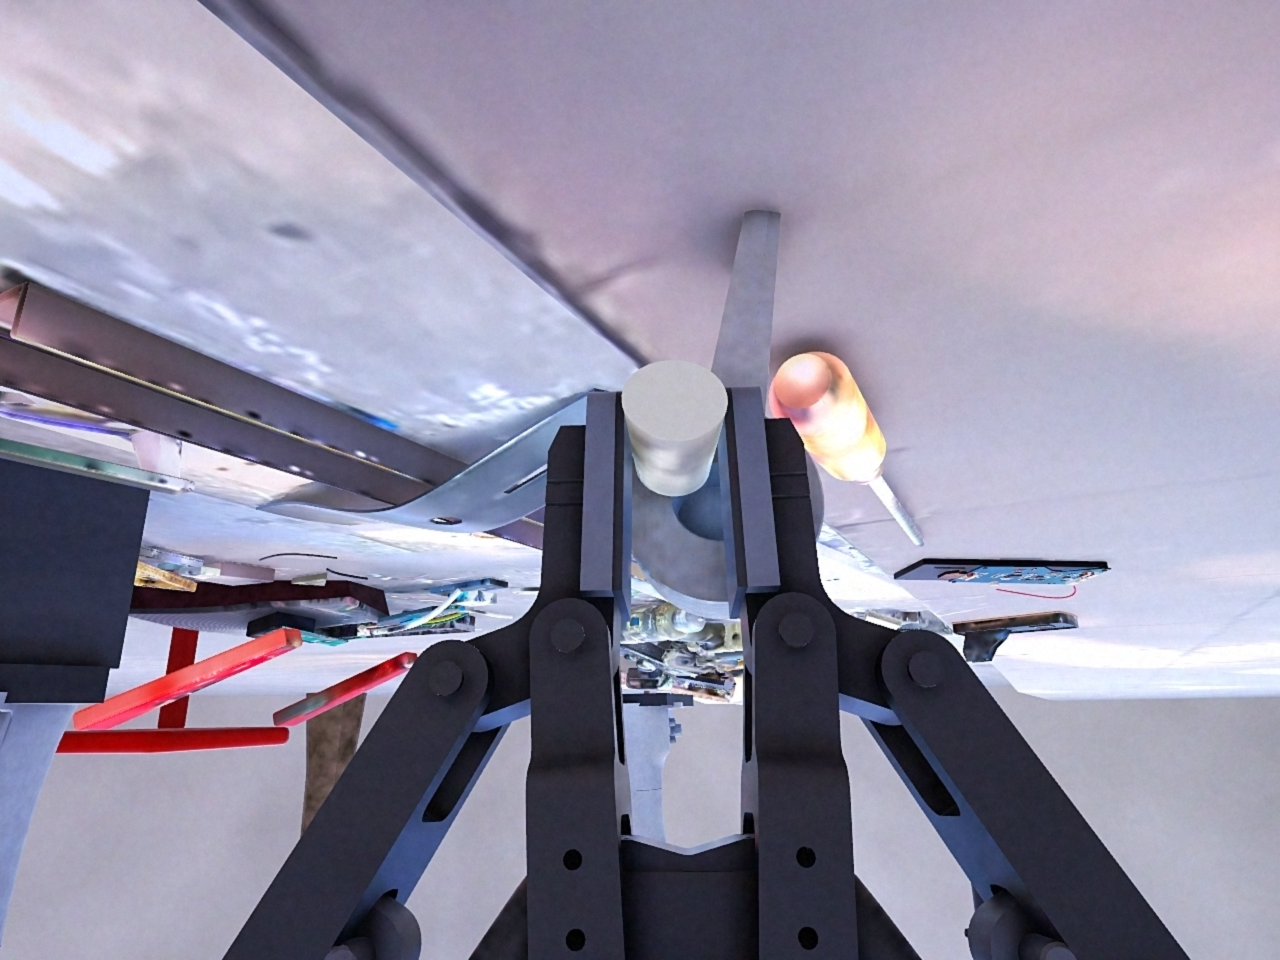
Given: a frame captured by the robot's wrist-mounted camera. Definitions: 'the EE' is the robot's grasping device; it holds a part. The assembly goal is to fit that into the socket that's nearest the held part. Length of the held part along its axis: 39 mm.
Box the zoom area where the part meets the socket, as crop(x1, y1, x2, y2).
crop(520, 370, 810, 660)
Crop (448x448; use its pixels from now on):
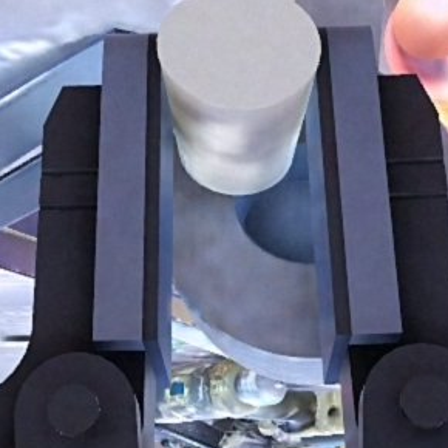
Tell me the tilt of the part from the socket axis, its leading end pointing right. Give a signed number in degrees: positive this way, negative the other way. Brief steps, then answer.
Leading end at (235, 151)
30 mm back along its center line: (239, 74)
If it were straight, that would be at (219, 73)
The difference has a component of 19.6 px right
At about 8.54 px/mm, that's 19.6 / 8.54 = 2.3 mm
Its tail end leans asin(2.3 / 30) = 4° that way, so its leading end points left
Final answer: -4
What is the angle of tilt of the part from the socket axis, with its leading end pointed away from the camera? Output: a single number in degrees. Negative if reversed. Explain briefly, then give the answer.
Leading end at (235, 151)
30 mm back along its center line: (239, 74)
If it were straight, that would be at (219, 73)
The difference has a component of 3.3 px closer to the camera
At about 7.96 px/mm, that's 3.3 / 7.96 = 0.4 mm
Its tail end leans asin(0.4 / 30) = 1° that way, so its leading end points farther from the camera
Final answer: 1
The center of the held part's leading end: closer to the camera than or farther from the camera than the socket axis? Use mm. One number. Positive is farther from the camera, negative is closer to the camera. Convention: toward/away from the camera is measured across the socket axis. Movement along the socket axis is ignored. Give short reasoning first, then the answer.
Leading end at (235, 151), socket at (309, 202)
Gap along the axis ≈ 2.6 mm
Pushed straight in, it lands at (236, 156)
Its miss has a component of 53.9 px farther from the camera
Scale that way ≈ 6.75 px/mm
Offset = 53.9 / 6.75 = 8.0 mm
Final answer: 8.0
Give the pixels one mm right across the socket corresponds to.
7.1
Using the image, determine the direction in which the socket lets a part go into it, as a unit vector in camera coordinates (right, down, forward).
[0.10, 0.29, 0.95]
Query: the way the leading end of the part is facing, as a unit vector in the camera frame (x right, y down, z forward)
[0.03, 0.28, 0.96]
